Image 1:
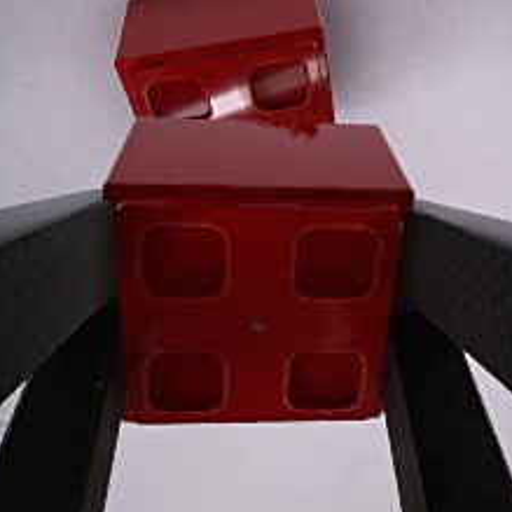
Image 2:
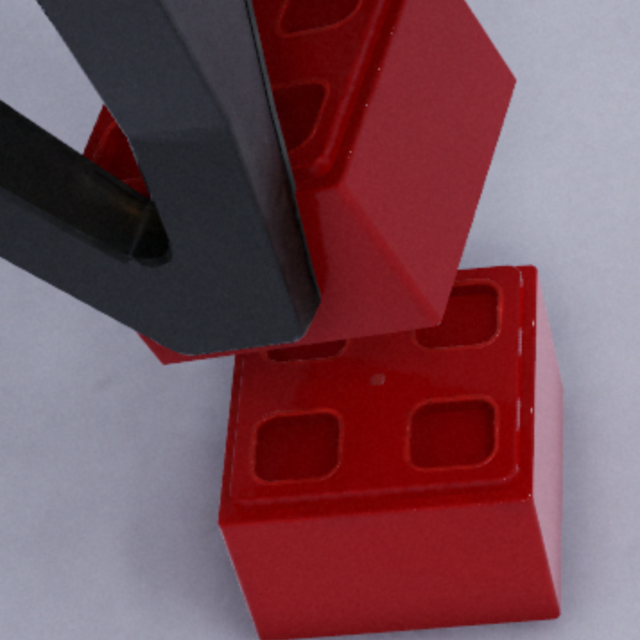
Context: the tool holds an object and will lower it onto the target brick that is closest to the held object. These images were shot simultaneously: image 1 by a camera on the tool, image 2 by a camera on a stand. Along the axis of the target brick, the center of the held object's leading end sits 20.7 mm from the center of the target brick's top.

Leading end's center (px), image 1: (256,228)
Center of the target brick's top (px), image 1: (239,134)
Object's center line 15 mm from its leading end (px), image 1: (257,293)
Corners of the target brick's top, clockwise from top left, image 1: (121,74), (317,41), (337,184), (175,210)
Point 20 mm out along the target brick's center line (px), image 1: (242,226)
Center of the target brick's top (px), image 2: (377,378)
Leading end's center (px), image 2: (340,221)
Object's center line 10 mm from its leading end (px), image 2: (289,150)
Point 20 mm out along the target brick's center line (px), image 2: (338,240)
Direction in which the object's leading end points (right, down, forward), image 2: [0.45, 0.63, 0.63]
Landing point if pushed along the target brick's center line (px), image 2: (380,364)
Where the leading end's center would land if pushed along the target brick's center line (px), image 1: (251,133)

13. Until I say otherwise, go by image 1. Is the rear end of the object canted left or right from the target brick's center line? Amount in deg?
1.1° left

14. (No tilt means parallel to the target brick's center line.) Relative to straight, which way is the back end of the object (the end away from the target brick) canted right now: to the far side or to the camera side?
Camera side

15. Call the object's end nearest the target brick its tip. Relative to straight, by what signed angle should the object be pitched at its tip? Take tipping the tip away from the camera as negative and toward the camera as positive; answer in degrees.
+17.5°

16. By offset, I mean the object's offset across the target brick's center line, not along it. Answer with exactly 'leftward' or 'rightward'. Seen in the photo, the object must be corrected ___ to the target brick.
leftward

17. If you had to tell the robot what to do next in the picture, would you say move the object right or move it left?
I'd say move it left.

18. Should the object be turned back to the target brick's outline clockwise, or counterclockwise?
counterclockwise

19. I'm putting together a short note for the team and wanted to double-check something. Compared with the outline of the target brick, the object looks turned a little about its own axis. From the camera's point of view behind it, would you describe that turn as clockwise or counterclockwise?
Clockwise
